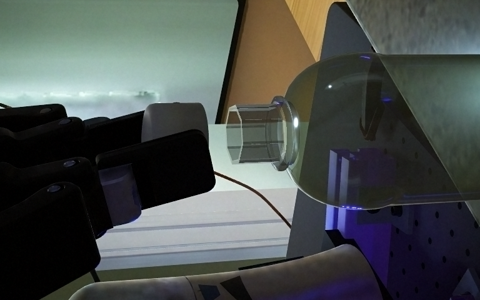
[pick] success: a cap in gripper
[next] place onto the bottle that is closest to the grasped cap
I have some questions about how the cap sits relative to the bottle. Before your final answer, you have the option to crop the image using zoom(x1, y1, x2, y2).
zoom(160, 80, 280, 200)
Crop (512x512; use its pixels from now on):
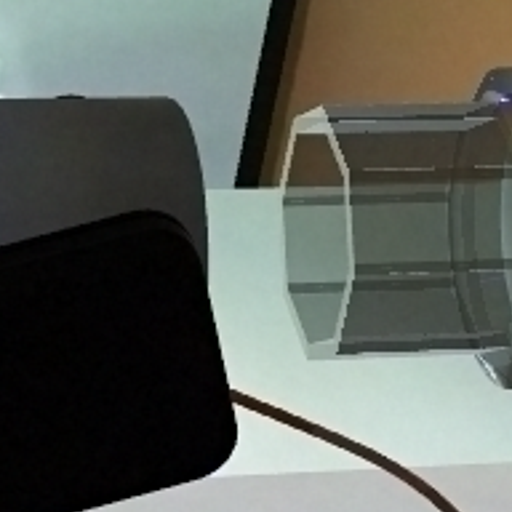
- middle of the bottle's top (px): (314, 234)
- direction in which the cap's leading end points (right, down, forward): [0.96, -0.01, 0.28]
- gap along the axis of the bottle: 12.9 mm
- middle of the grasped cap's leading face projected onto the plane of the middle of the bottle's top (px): (315, 257)
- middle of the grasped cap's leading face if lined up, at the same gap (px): (168, 238)

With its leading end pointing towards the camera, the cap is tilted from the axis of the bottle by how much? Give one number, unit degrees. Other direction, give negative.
+1
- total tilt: 2°
